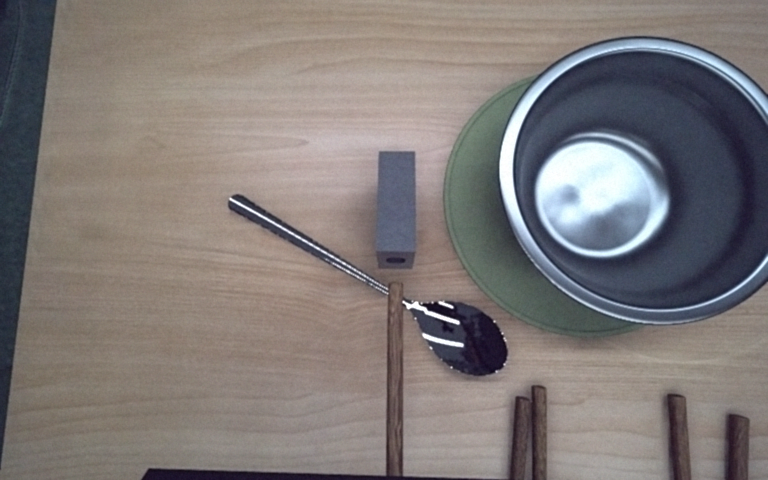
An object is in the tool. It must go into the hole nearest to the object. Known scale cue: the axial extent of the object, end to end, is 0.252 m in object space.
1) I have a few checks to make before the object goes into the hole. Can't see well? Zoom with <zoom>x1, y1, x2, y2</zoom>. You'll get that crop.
<zoom>320, 240, 450, 370</zoom>
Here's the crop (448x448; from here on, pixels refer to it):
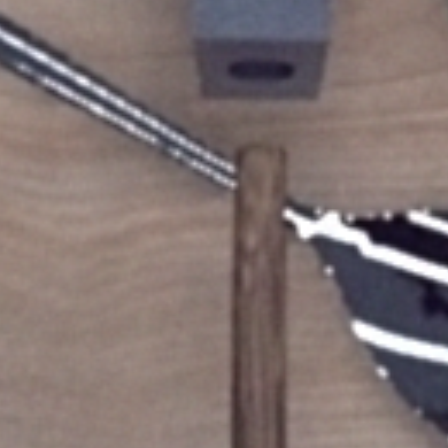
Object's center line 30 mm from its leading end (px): x=259, y=371
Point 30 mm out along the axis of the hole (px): x=259, y=289
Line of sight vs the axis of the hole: 73°
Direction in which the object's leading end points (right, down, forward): [0.02, -0.89, 0.45]
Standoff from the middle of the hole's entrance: 1.1 cm
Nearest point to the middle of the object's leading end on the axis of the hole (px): x=260, y=144
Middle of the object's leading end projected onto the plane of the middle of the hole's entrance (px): x=261, y=77

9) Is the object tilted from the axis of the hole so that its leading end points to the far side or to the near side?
Far side

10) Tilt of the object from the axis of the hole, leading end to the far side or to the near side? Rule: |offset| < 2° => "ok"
Far side
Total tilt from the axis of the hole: 6°
